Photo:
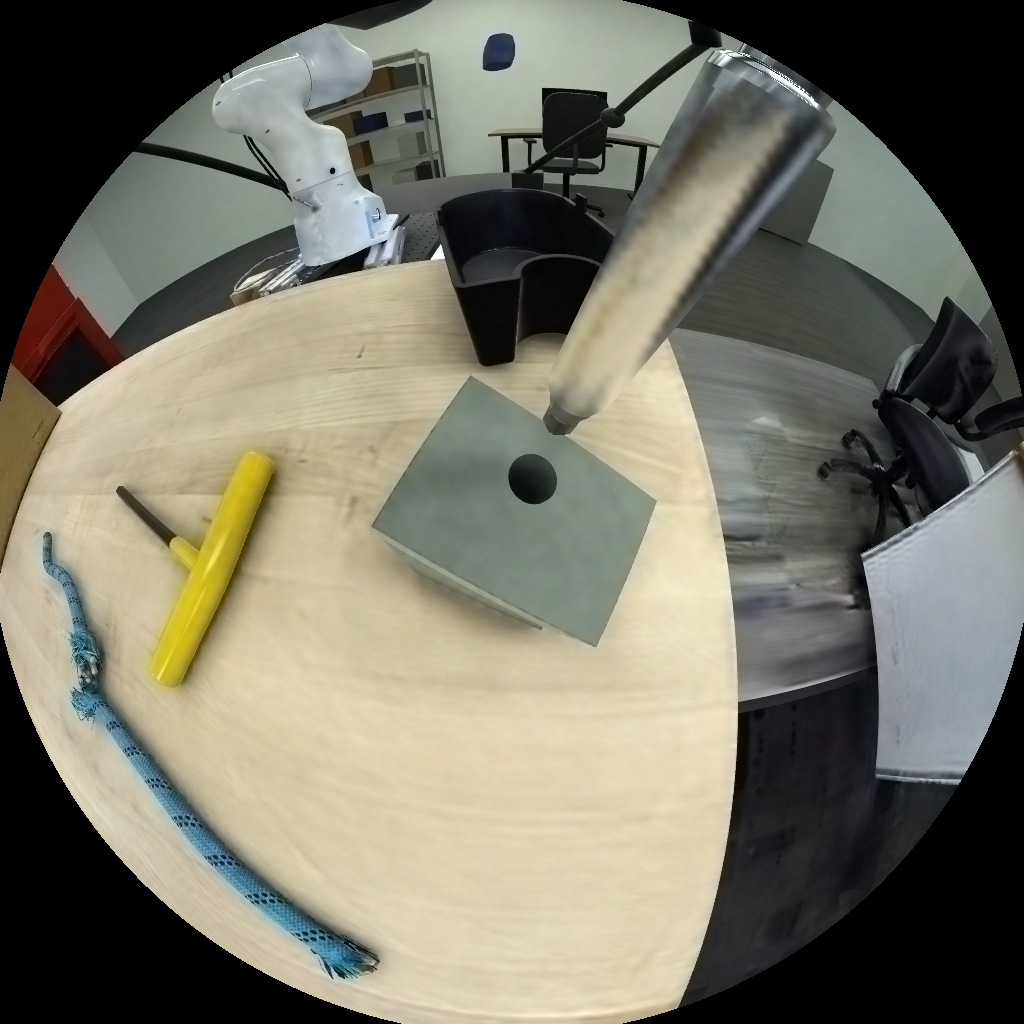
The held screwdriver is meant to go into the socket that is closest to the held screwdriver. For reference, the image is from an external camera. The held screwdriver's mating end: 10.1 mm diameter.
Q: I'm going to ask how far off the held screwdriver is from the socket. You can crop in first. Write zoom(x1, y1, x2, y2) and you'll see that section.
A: zoom(430, 330, 680, 580)
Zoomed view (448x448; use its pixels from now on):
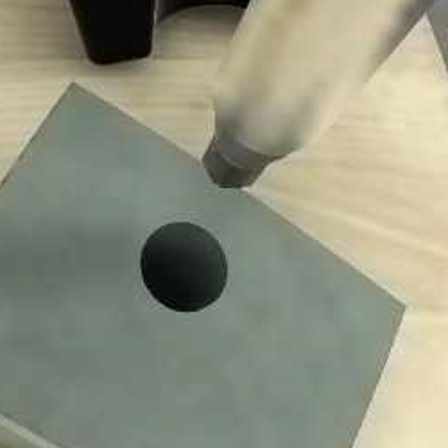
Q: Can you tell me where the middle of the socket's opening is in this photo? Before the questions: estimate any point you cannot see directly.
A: (185, 266)
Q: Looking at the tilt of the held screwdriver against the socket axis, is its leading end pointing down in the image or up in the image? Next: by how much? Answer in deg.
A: Down, 4.0 degrees
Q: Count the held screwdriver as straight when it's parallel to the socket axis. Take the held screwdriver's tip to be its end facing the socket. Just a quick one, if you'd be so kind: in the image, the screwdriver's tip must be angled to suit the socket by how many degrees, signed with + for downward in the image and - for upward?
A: -4.0°
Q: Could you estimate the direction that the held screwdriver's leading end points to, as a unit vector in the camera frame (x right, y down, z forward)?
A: [-0.17, 0.21, 0.96]
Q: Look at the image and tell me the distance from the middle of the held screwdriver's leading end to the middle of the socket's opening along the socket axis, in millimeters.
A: 19.0 mm
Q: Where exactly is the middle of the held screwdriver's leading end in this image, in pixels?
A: (221, 177)
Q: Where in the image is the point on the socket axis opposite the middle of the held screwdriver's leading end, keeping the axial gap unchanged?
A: (249, 224)
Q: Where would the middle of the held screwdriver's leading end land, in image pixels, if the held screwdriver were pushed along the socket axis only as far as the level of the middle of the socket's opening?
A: (163, 228)
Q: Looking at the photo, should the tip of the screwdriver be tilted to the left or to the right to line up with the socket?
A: To the left.
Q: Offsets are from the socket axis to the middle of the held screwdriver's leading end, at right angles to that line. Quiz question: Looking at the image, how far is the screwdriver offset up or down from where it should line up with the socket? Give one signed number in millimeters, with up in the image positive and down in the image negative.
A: +4.8 mm
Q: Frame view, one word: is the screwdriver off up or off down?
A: up
